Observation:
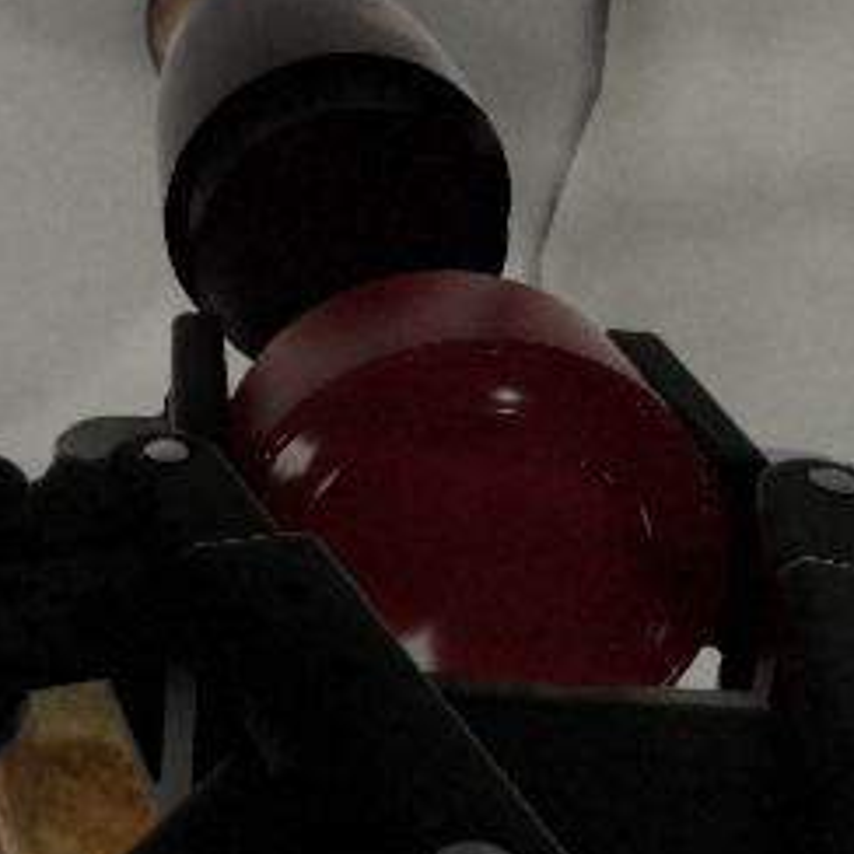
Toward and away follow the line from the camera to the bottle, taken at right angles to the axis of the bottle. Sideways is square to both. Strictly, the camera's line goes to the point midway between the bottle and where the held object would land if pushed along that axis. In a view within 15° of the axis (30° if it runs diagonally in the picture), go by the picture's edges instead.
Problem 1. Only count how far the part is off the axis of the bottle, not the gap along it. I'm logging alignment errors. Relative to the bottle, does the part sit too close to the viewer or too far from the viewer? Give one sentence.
It sits too far from the viewer.
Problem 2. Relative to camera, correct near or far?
Near
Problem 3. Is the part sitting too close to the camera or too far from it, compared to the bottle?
Too far
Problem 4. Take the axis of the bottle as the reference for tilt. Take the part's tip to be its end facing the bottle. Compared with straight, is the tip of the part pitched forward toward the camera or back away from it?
The tip is pitched back away from the camera.
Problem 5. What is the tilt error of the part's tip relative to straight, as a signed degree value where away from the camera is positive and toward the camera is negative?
+10°
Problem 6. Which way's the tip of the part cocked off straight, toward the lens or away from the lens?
Away
